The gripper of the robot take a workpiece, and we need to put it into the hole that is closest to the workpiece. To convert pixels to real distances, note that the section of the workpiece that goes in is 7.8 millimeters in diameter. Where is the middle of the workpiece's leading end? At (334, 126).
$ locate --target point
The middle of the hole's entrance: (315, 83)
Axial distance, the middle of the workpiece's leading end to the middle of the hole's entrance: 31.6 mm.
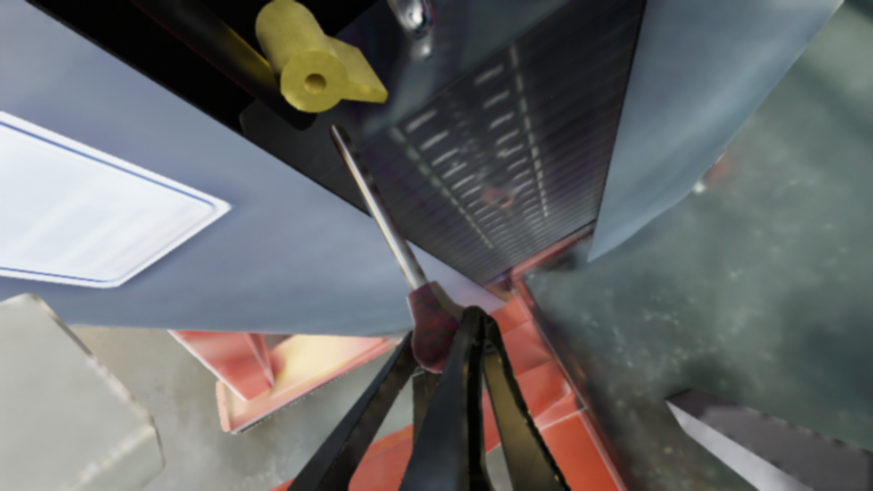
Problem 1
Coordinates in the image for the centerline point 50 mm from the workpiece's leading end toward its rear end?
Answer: (379, 211)
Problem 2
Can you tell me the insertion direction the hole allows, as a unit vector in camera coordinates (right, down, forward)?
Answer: [-0.46, -0.79, 0.41]
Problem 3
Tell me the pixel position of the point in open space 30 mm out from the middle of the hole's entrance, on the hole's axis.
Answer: (335, 121)
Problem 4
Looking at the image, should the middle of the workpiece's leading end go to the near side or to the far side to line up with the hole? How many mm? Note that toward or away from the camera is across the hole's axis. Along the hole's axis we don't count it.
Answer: near side, 0.9 mm
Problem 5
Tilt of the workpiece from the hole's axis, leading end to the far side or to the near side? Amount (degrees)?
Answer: near side, 8°
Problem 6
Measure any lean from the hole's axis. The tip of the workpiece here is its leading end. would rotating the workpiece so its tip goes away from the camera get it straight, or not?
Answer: yes
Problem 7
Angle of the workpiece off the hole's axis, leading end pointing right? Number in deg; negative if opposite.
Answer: -1
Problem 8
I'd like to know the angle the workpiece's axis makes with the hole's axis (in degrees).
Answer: 8°
